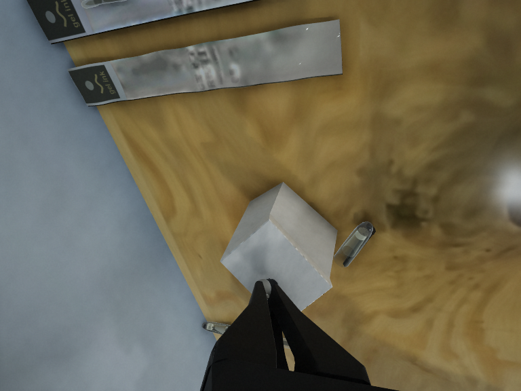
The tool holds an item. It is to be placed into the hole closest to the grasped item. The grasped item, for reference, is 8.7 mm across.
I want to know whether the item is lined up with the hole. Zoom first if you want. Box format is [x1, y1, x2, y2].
[200, 250, 300, 350]
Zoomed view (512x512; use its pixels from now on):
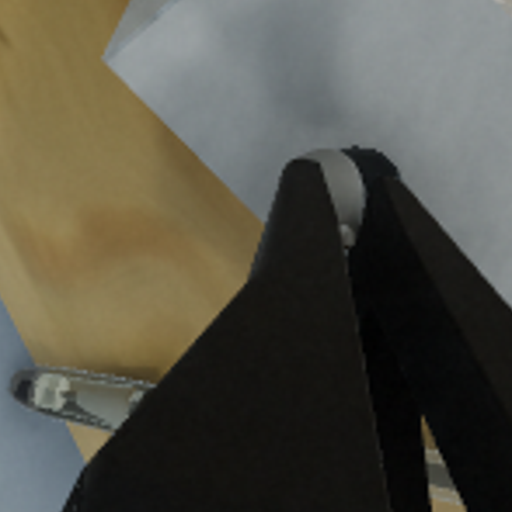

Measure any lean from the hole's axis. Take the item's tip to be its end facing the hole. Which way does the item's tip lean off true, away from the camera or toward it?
Away

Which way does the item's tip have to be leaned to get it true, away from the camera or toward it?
Toward

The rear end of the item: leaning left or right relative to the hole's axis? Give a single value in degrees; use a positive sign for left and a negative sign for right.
-11

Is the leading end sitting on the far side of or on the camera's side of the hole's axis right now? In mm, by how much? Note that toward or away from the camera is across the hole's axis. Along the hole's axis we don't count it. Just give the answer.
3 mm to the camera's side

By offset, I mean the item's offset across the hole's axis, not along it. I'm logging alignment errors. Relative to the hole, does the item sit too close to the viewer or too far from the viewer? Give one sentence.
It sits too close to the viewer.
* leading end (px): [322, 185]
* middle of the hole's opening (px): [358, 188]
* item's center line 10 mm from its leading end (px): [336, 219]
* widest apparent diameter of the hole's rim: 90 px
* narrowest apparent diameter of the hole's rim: 82 px
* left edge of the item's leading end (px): [284, 184]
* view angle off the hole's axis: 28 degrees
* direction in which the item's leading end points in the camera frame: [-0.14, -0.08, 0.99]
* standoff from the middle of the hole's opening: 5 mm
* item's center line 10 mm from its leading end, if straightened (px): [317, 230]
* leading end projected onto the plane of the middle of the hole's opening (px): [325, 163]
